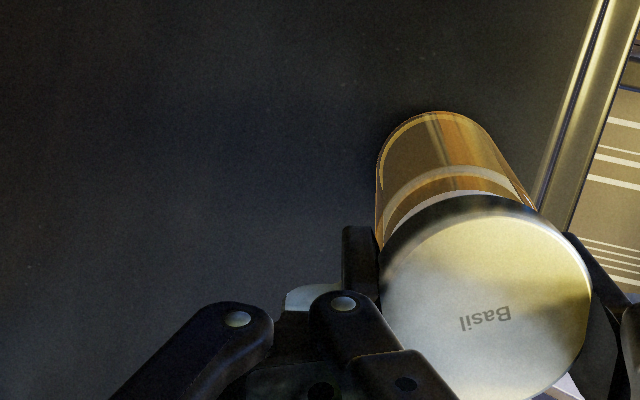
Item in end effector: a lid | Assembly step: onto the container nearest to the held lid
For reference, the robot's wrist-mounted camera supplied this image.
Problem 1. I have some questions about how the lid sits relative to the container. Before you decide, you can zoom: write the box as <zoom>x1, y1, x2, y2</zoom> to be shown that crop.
<zoom>260, 80, 580, 400</zoom>
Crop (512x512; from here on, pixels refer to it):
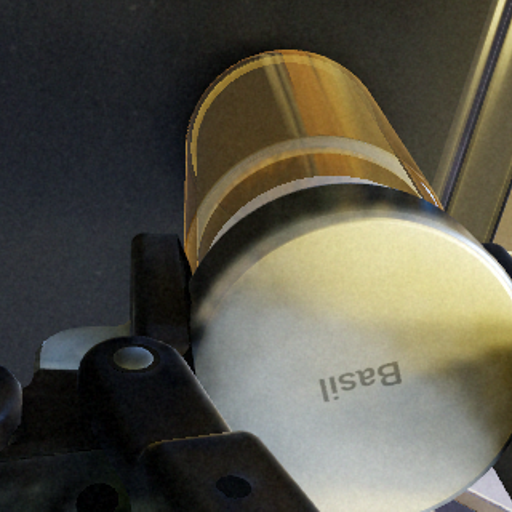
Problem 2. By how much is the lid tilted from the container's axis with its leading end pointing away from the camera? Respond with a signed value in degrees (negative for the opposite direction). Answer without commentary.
0
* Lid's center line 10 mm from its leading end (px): (354, 369)
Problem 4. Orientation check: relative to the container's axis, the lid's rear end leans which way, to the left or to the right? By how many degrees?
Right, 5°
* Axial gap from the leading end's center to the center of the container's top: 28.3 mm
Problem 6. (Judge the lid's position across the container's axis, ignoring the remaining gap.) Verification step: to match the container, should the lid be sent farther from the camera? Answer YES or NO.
YES
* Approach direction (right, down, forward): [0.08, -0.32, 0.94]
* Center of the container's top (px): (318, 269)
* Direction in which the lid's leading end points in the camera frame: [0.00, -0.29, 0.96]
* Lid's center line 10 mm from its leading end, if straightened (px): (348, 371)
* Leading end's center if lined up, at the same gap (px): (341, 349)
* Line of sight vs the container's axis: 24°
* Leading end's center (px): (338, 336)
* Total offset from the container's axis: 1.9 mm
